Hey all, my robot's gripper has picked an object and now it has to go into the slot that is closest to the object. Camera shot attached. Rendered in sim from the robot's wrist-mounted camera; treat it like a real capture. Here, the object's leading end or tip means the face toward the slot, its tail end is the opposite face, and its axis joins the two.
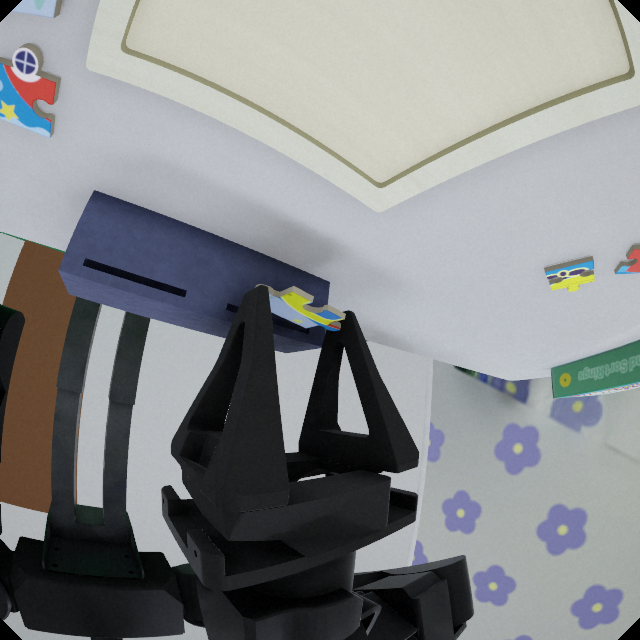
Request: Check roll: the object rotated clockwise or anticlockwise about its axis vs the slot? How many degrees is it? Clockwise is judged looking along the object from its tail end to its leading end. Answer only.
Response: 7° clockwise
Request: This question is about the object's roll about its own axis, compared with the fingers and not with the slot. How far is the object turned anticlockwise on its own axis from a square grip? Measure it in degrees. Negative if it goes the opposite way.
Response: -11
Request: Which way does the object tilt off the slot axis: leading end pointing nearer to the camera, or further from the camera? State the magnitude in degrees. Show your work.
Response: Leading end at [283, 315]
20 mm back along its center line: [308, 307]
If it were straight, that would be at [308, 307]
The difference has a component of 0.3 px further from the camera
At about 1.78 px/mm, that's 0.3 / 1.78 = 0.2 mm
Its tail end leans asin(0.2 / 20) = 1° that way, so its leading end points nearer to the camera
=> 1° nearer
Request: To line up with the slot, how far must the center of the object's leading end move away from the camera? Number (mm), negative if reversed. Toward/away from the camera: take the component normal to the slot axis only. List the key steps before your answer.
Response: Leading end at [283, 315], slot at [270, 319]
Gap along the axis ≈ 6.5 mm
Pushed straight in, it lands at [276, 317]
Its miss has a component of 6.3 px further from the camera
Scale that way ≈ 1.68 px/mm
Offset = 6.3 / 1.68 = 3.8 mm
=> -3.8
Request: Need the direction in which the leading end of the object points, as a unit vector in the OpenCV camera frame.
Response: [-0.64, 0.16, 0.75]
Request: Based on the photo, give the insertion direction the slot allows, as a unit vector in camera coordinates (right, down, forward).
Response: [-0.63, 0.17, 0.76]
